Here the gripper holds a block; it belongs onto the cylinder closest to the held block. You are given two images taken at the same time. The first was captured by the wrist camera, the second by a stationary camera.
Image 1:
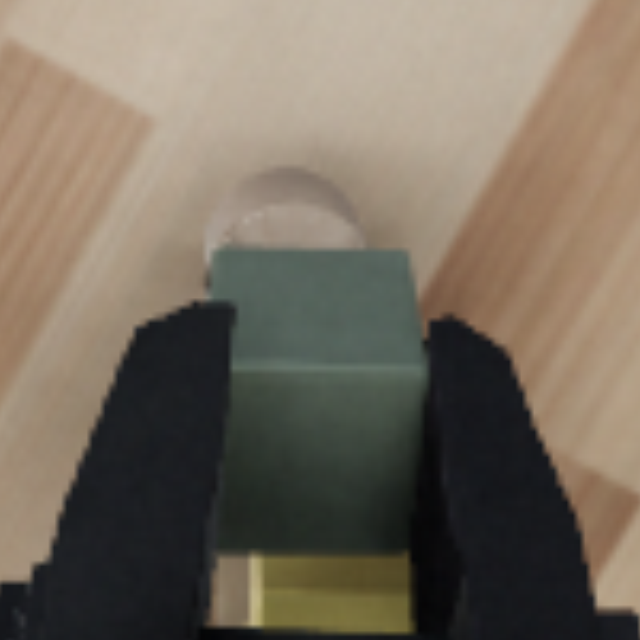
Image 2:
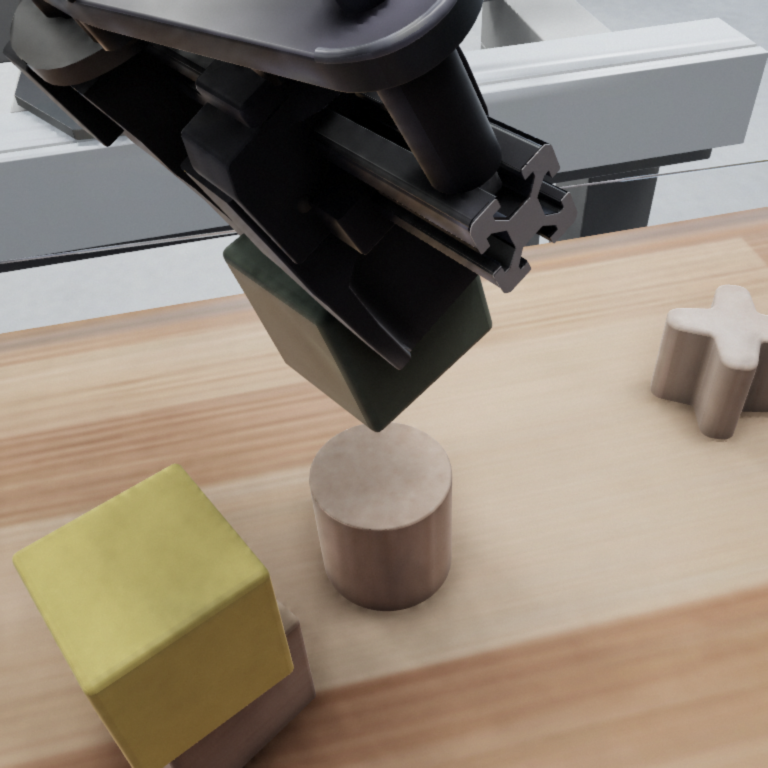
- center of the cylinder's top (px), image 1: (292, 289)
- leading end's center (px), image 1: (307, 334)
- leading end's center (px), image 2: (386, 344)
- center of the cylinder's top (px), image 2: (380, 472)
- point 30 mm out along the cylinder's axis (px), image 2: (371, 359)
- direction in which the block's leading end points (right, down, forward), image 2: [0.28, 0.59, 0.76]
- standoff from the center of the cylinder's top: 32 mm
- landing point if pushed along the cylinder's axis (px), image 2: (393, 464)
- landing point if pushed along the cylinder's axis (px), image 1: (294, 270)
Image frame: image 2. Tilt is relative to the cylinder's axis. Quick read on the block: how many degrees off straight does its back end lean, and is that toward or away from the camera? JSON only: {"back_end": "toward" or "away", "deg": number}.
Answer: {"back_end": "toward", "deg": 8}
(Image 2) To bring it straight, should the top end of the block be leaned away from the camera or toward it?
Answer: Lean it 8 degrees away from the camera.
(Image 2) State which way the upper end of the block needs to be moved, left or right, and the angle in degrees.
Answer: Right, 14 degrees
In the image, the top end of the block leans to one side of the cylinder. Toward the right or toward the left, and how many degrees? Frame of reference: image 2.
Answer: Toward the left, 14°
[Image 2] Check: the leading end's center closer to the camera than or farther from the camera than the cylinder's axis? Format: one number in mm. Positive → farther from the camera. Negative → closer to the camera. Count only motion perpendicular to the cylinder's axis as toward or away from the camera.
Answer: +2
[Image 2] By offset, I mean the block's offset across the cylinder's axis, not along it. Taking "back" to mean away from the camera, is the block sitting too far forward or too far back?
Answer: too far back
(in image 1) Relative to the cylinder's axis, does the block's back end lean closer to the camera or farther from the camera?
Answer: farther
